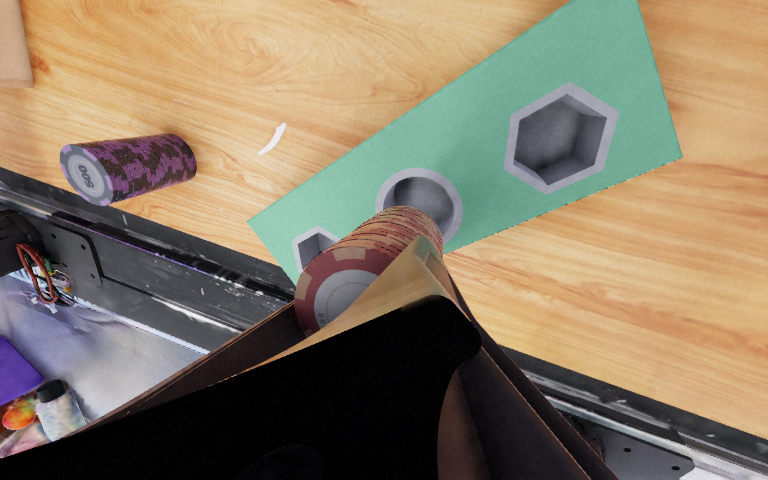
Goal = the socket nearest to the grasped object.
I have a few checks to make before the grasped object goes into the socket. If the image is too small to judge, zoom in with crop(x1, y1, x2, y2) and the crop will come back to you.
crop(330, 170, 510, 350)
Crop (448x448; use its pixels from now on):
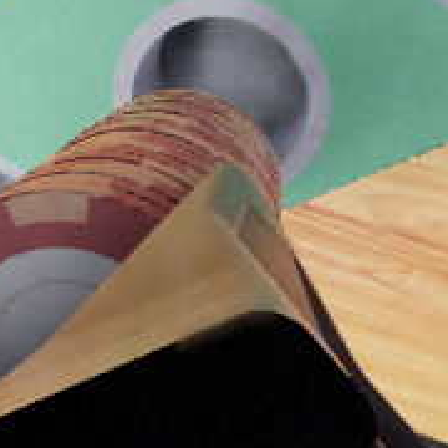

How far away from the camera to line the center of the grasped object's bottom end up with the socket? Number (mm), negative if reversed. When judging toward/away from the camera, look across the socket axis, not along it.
-7

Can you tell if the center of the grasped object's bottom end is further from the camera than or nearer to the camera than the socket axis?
further

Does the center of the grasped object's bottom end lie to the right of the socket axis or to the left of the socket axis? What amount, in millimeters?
0 mm

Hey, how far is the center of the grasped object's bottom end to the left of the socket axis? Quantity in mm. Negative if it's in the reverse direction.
0

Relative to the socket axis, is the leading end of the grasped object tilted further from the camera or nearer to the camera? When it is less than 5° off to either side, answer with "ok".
further

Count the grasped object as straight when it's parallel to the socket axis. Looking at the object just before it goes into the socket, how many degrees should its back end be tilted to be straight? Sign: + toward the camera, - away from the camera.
-10°
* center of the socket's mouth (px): (217, 104)
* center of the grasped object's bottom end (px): (180, 188)
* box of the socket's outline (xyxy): [132, 16, 308, 184]
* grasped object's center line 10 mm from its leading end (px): (171, 204)
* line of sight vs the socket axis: 22°
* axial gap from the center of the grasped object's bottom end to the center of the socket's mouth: 31 mm
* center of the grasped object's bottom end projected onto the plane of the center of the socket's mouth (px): (206, 129)
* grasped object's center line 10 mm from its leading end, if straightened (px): (170, 213)
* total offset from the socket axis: 7 mm
